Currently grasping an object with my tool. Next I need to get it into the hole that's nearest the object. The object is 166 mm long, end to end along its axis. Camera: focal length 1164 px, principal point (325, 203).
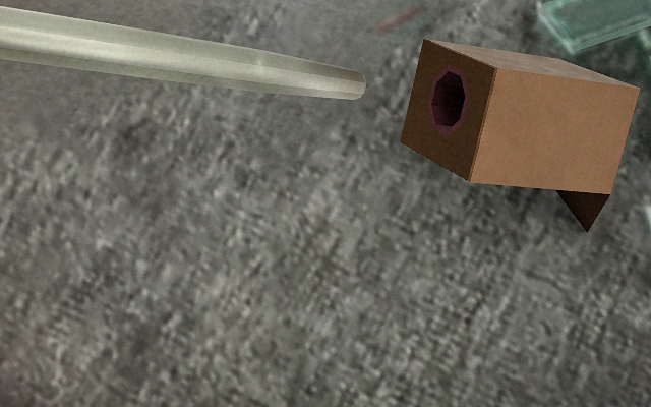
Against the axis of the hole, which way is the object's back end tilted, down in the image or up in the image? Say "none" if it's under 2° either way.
none
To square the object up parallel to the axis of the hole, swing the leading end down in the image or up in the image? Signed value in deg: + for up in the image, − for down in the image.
1.2
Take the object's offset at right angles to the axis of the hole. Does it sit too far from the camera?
No.
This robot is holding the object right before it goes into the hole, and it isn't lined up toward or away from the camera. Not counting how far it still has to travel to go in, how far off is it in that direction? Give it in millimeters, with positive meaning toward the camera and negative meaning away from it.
+2 mm
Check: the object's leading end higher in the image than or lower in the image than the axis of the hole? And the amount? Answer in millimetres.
Higher, 1 mm
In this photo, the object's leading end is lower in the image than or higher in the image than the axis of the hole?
Higher
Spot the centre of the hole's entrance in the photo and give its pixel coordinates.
(447, 100)
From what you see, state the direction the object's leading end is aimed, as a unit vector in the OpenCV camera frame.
[0.88, 0.08, 0.47]
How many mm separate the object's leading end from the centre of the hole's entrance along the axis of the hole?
28 mm
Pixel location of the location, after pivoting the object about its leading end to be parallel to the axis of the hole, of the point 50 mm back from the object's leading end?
(172, 62)
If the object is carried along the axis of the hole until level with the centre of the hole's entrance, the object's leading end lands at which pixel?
(453, 97)
